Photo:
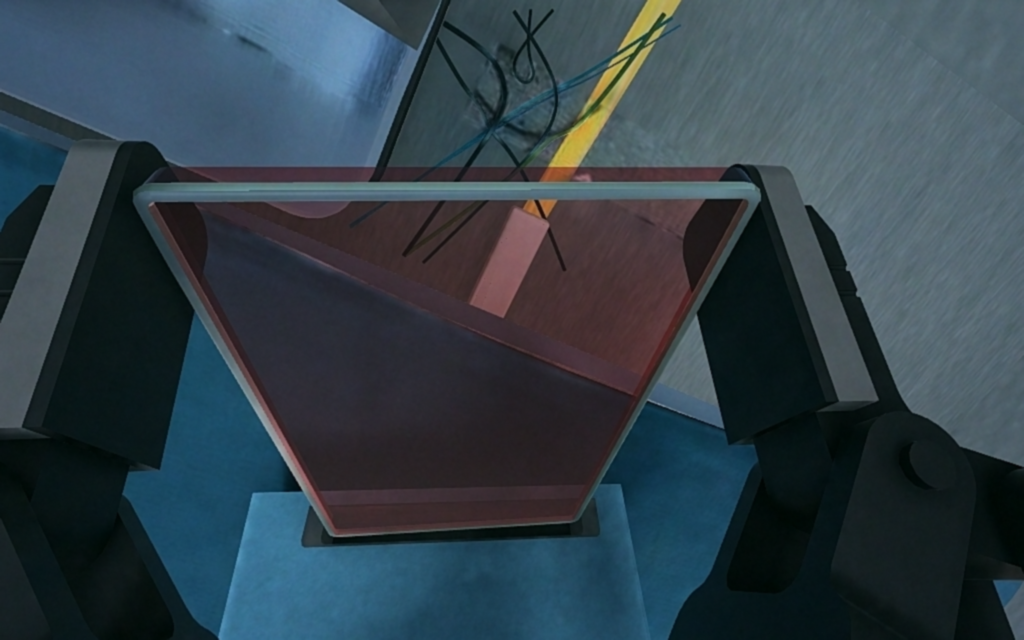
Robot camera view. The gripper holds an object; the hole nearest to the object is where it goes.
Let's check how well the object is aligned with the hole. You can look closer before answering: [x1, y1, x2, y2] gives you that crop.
[200, 70, 770, 640]
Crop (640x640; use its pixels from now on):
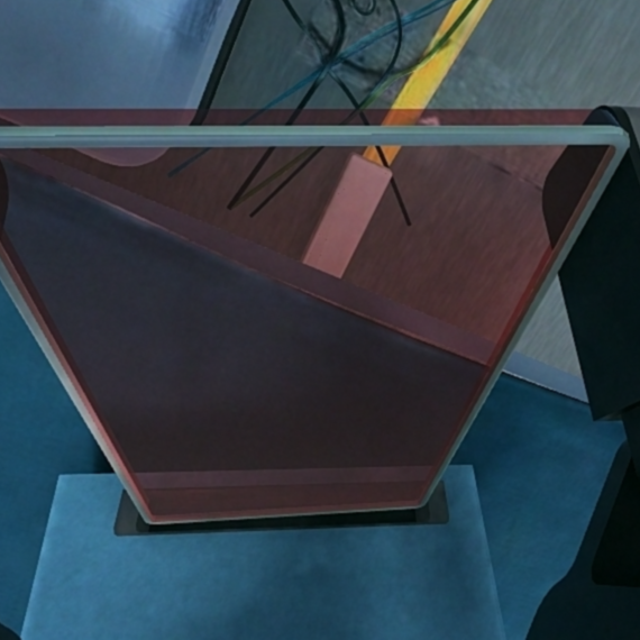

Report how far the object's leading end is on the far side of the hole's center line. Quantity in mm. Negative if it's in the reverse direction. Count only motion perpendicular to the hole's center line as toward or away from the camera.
-0.7

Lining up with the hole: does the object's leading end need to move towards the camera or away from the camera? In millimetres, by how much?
Away, 0.7 mm

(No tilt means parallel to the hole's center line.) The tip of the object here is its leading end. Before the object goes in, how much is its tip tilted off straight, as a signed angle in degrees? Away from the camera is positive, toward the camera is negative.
-4°

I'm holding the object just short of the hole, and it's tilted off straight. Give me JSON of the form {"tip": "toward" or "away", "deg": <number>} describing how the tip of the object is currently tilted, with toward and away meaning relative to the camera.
{"tip": "toward", "deg": 4}

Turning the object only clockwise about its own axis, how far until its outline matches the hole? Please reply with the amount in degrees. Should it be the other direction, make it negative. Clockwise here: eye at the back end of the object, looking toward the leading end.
1
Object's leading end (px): (290, 506)
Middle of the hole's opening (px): (287, 506)
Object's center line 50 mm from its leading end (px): (292, 420)
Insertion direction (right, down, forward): [-0.11, 0.61, 0.79]
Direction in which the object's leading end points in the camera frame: [-0.09, 0.66, 0.75]
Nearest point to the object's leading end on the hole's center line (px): (287, 503)
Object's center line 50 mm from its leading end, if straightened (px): (298, 435)
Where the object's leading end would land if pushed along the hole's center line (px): (290, 509)
